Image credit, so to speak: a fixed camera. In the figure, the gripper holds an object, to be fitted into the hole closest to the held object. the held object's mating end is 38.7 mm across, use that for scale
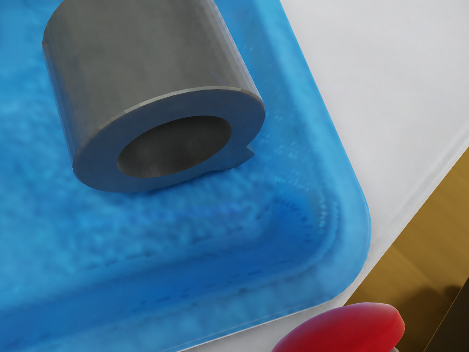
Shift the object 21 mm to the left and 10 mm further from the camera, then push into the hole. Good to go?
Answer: Not yet. Swing the object's tail end 3° to the left and 4° nearer to the camera, pivoting on its leading end. Then make that move, and push it straight in.
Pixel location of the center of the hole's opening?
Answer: [177, 149]
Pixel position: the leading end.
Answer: [320, 320]
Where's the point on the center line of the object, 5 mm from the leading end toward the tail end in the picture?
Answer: [329, 338]
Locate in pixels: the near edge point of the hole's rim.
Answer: [160, 124]
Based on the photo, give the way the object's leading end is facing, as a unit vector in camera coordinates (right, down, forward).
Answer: [-0.41, -0.88, 0.23]
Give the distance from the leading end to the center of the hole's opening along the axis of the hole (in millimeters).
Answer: 68 mm
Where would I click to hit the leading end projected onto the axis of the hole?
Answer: [249, 345]
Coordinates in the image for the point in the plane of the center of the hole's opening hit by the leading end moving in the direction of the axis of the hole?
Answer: [229, 115]
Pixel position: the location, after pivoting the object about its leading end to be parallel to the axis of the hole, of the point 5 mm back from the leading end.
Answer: [328, 339]
